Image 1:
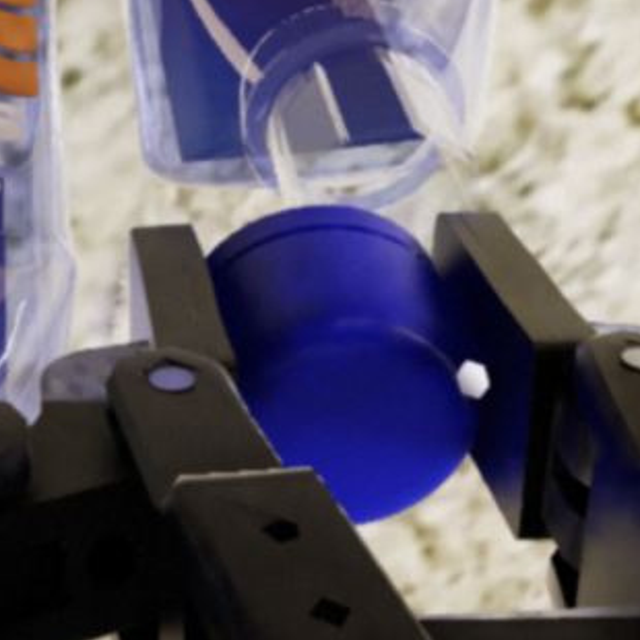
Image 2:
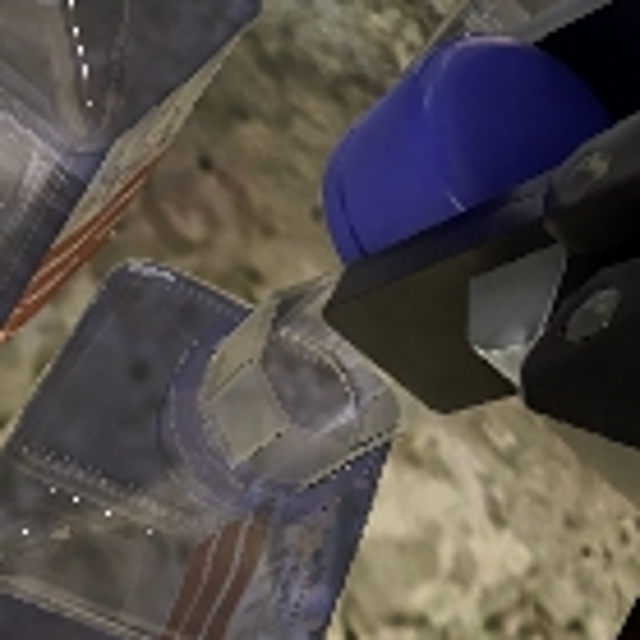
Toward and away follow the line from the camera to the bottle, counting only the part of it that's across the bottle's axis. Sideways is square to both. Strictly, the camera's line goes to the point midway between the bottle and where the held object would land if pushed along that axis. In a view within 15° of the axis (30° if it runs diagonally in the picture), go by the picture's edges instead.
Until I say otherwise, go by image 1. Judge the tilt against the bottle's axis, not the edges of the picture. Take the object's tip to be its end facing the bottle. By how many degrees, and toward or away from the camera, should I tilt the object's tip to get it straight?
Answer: 1.8 degrees, toward the camera.

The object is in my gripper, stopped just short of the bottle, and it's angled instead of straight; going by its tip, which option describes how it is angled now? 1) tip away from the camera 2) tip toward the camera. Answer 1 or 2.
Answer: 1

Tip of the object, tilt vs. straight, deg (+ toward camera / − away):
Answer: -1.8°

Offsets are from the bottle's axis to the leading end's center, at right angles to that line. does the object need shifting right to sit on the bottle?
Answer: yes

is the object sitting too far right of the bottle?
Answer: no
